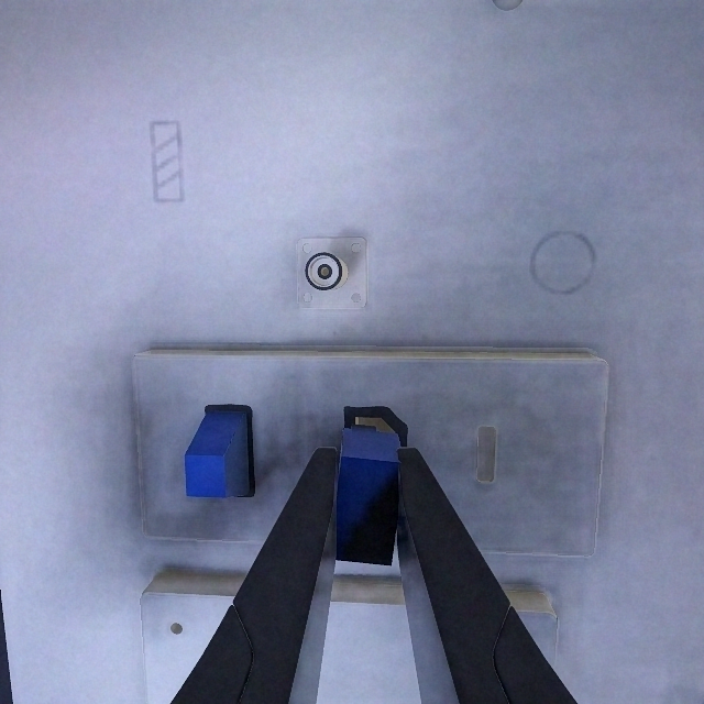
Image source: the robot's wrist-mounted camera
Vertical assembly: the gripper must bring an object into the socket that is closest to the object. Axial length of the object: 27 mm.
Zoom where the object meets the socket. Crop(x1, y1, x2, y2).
crop(260, 380, 430, 550)
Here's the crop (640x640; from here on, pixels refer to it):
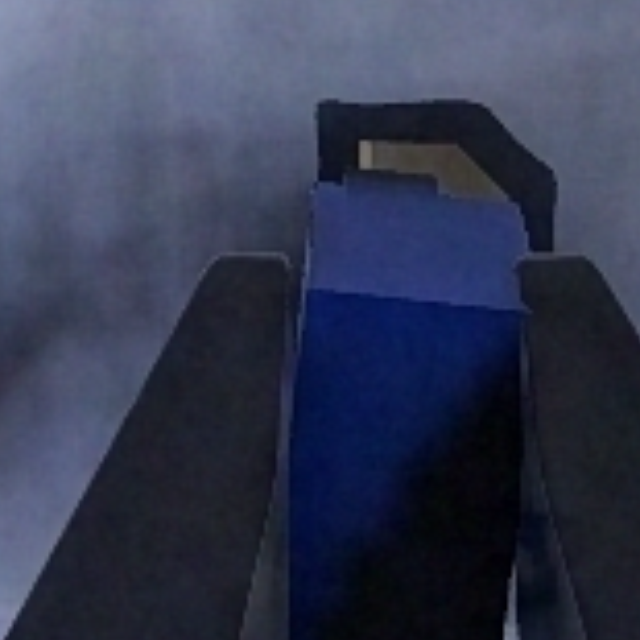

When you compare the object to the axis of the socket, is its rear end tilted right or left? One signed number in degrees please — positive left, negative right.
-4

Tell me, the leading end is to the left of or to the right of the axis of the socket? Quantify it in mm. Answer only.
left, 2 mm

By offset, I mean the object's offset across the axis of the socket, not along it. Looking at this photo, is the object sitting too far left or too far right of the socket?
It's sitting too far left.

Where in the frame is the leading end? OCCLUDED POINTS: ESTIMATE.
(392, 295)

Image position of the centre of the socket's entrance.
(429, 281)

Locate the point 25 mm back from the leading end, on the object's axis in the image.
(401, 481)

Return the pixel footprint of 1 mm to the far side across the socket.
14.4

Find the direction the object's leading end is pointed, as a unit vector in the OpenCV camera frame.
[0.01, -0.16, 0.99]

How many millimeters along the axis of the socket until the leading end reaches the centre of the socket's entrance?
3 mm

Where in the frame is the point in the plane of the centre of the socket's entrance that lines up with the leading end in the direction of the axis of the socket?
(394, 280)

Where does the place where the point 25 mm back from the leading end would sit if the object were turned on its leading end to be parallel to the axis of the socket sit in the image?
(365, 469)

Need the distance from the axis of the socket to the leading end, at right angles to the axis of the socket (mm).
2 mm
